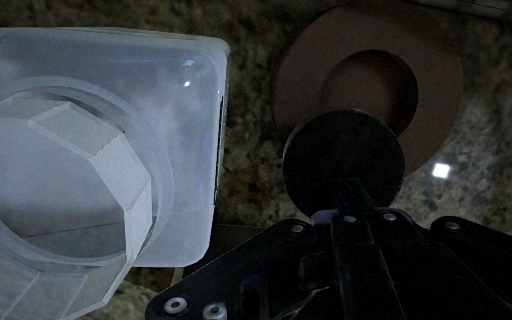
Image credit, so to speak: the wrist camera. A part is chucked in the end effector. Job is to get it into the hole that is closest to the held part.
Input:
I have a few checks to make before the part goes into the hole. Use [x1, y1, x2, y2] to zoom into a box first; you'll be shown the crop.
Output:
[190, 0, 450, 260]
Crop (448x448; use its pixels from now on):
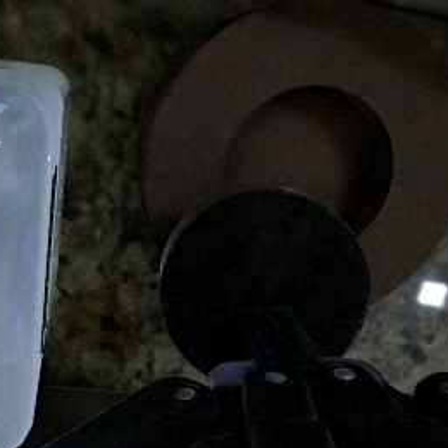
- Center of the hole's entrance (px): (306, 176)
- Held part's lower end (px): (252, 276)
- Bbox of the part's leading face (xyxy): [160, 183, 348, 363]
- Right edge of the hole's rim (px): (393, 175)
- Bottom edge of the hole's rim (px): (298, 259)
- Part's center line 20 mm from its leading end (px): (263, 294)
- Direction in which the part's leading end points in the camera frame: [0.08, -0.23, 0.97]
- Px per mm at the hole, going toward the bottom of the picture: 3.1
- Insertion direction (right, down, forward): [-0.03, -0.34, 0.94]
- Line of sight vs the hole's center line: 22°
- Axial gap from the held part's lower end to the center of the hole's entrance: 24.7 mm
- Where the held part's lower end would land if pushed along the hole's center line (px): (234, 251)
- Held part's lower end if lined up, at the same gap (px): (334, 193)
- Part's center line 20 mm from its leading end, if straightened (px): (271, 302)
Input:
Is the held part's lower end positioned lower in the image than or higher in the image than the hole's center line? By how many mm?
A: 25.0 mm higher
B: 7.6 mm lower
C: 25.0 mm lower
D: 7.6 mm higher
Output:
C
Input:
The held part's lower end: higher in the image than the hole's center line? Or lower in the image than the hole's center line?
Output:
Lower
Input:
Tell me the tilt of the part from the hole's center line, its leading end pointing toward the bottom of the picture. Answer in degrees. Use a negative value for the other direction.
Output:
+6
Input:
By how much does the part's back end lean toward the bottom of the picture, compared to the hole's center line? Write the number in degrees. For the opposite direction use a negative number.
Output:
-6
